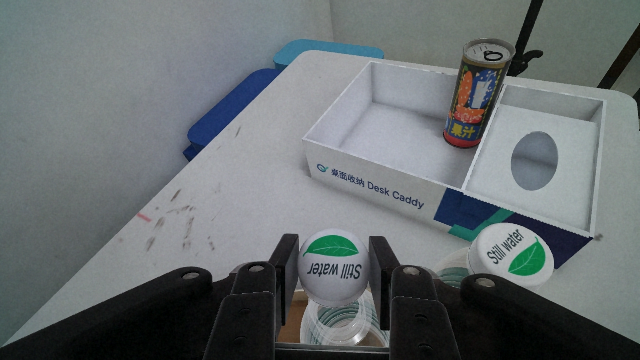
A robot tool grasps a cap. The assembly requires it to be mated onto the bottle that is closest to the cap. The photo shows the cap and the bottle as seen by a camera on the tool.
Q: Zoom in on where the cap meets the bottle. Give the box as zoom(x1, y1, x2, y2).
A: zoom(250, 200, 410, 360)
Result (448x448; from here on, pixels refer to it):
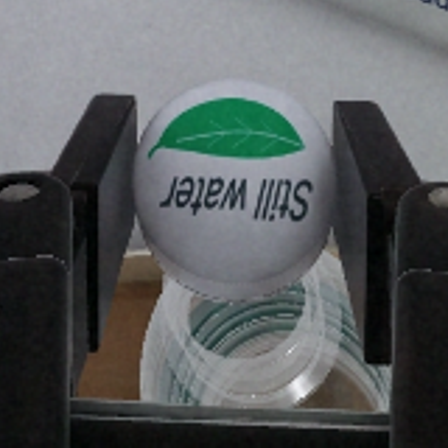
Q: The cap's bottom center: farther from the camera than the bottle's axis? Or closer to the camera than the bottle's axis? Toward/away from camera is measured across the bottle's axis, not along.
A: farther
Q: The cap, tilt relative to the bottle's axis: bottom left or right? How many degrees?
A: left, 3 deg
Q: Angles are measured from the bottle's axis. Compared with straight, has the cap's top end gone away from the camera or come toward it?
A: Toward
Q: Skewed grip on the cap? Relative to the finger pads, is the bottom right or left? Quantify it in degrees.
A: 0 deg
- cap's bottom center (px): (234, 198)
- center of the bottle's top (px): (239, 284)
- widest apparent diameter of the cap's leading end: 199 px
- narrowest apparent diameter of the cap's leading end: 194 px
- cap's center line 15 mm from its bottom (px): (233, 173)
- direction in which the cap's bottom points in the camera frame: [0.05, 0.52, 0.85]
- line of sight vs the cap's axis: 14 deg
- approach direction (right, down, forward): [0.15, 0.63, 0.77]
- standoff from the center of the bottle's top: 4.1 mm
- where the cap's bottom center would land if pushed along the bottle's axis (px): (237, 207)
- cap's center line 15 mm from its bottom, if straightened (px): (224, 160)
